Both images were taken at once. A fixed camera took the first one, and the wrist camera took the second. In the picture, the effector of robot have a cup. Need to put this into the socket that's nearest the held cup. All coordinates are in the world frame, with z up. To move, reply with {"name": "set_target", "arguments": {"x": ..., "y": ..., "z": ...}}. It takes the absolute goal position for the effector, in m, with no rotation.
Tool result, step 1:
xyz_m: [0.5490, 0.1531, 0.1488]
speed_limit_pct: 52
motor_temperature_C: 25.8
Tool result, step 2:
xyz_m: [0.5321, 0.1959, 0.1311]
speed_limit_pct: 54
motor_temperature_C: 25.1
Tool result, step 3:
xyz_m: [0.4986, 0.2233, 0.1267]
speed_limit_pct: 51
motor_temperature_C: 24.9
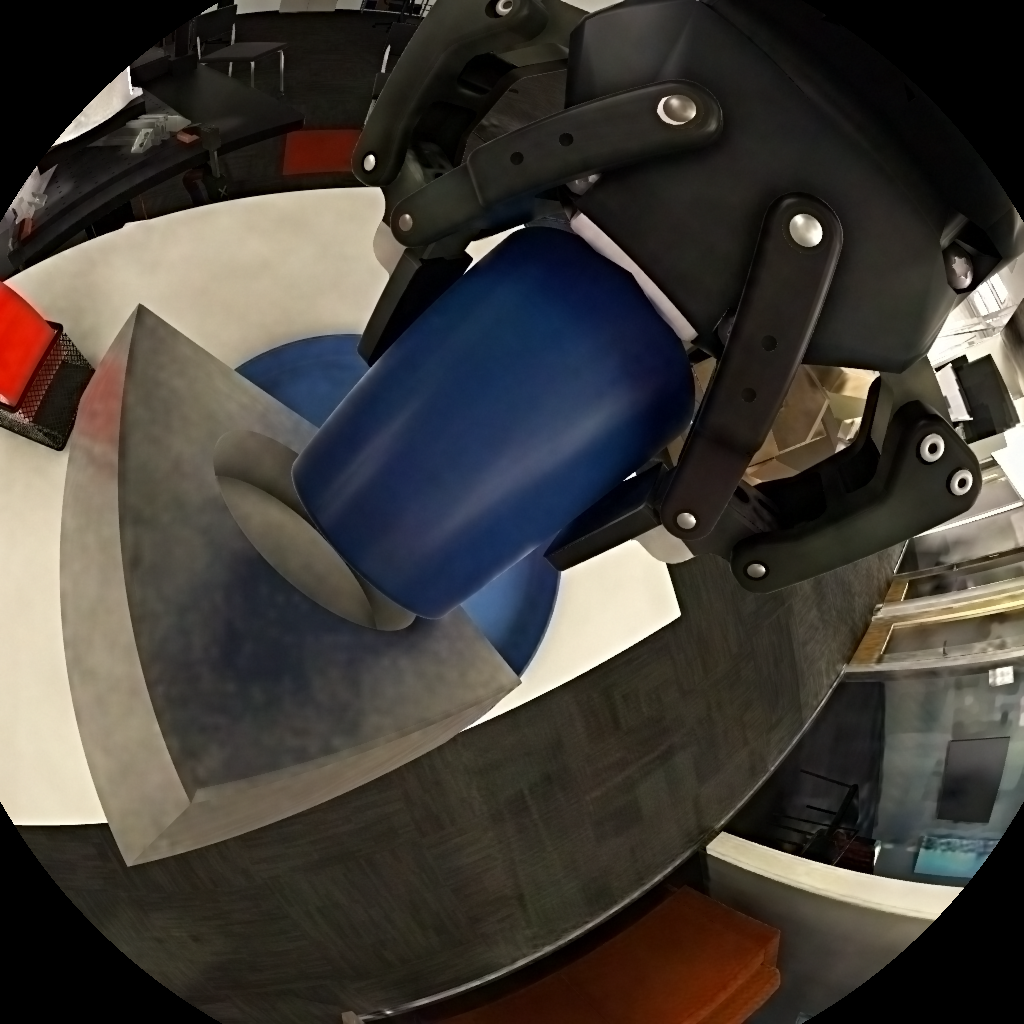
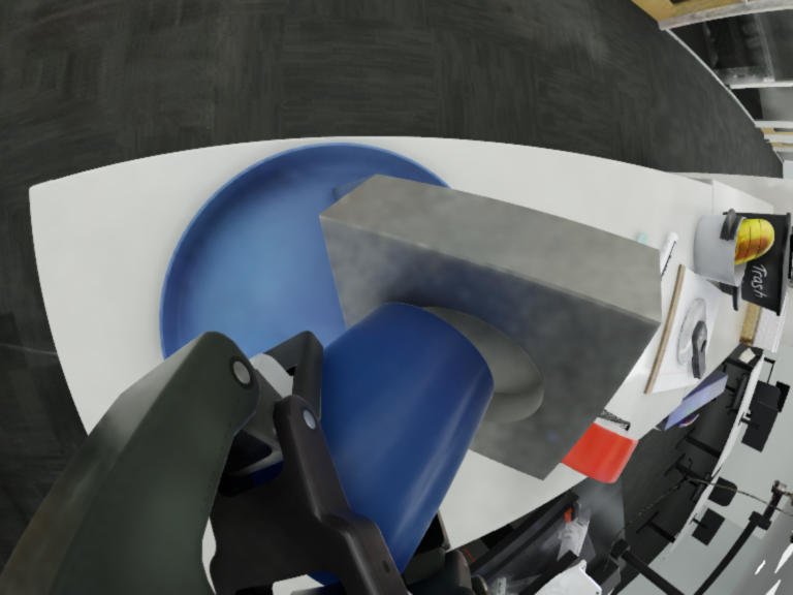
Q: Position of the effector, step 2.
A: [0.5321, 0.1959, 0.1311]
